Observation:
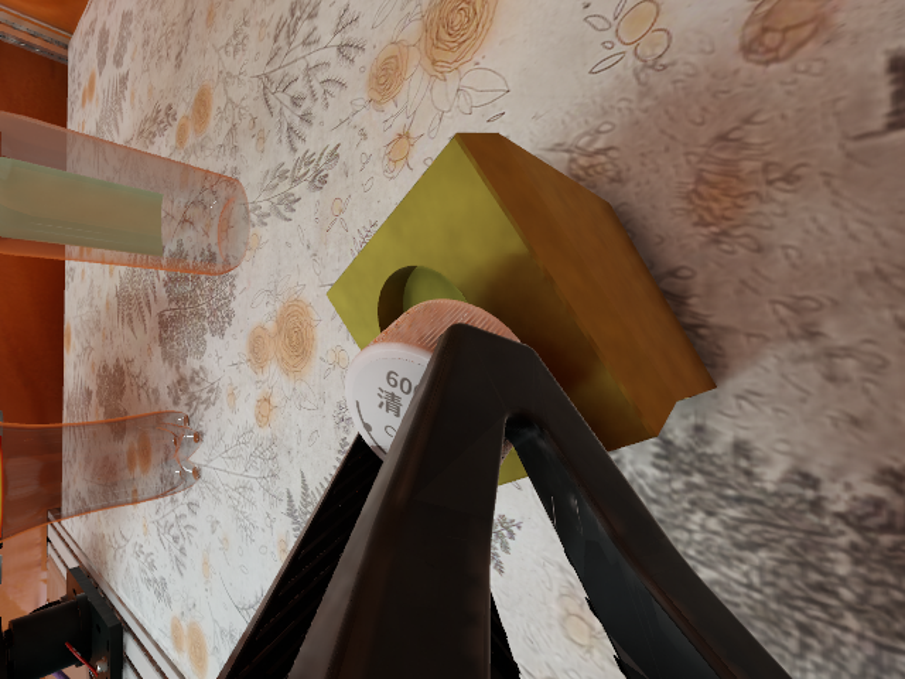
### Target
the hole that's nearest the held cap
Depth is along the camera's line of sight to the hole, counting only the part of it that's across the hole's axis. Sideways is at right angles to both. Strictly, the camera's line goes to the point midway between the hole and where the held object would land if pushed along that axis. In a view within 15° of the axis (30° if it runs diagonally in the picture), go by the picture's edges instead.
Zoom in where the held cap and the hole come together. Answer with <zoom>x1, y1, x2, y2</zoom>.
<zoom>280, 50, 750, 520</zoom>
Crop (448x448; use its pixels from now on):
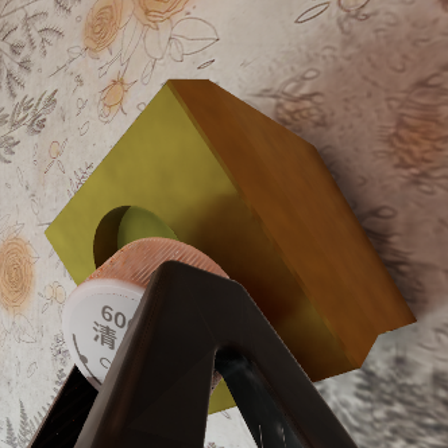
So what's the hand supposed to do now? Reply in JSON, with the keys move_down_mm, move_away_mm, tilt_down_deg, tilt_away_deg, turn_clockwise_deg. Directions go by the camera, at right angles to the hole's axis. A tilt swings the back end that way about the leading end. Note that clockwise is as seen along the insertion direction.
{"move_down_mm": -10.9, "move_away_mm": 16.8, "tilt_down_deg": -11, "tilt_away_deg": 3, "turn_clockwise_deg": 0}
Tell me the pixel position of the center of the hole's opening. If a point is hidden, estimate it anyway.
(138, 267)
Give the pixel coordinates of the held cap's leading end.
(171, 308)
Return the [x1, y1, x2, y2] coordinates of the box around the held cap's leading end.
[107, 236, 246, 370]
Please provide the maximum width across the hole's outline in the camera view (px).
126 px
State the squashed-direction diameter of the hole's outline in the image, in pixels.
88 px
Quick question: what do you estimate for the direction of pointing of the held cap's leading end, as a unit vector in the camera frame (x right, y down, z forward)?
[0.47, -0.46, 0.75]
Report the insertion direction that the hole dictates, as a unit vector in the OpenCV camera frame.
[0.60, -0.33, 0.73]
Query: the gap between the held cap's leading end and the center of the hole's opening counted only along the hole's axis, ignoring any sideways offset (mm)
13.9 mm
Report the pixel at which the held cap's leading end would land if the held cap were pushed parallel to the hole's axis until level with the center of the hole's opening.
(210, 282)
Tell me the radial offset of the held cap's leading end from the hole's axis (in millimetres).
20.0 mm
